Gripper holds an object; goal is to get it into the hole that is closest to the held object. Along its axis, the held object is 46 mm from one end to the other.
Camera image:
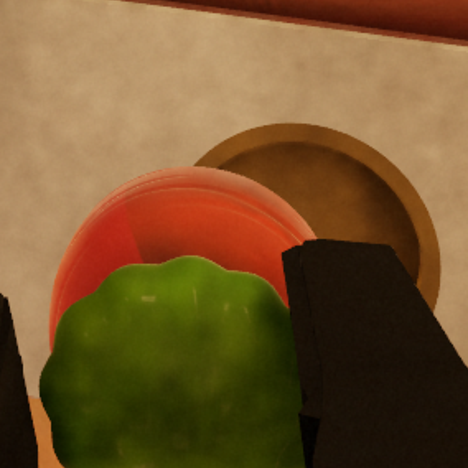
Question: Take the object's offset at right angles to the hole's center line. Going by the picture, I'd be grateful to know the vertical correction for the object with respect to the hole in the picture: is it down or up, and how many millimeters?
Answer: Down, 6.8 mm

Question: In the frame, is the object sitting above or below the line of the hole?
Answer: Above

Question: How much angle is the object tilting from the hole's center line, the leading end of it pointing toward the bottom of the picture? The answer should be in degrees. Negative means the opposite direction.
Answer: 1

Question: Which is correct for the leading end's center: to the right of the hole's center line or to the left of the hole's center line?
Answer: left

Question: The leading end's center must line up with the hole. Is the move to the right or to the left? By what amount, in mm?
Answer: right, 10.6 mm

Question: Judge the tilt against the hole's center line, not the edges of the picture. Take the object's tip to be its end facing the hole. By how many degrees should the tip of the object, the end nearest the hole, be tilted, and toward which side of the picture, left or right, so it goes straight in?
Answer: 5° to the right

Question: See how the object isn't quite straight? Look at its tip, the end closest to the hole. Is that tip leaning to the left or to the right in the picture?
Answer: Left
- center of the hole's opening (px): (293, 266)
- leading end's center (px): (193, 306)
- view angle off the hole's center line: 13°
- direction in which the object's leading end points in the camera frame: [0.05, -0.11, 0.99]

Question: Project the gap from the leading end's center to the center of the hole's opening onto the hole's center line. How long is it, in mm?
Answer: Unclear when looking along the axis: probably 46 to 72 mm. A side view would settle it.
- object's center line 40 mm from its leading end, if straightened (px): (150, 397)
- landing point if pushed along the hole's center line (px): (231, 224)
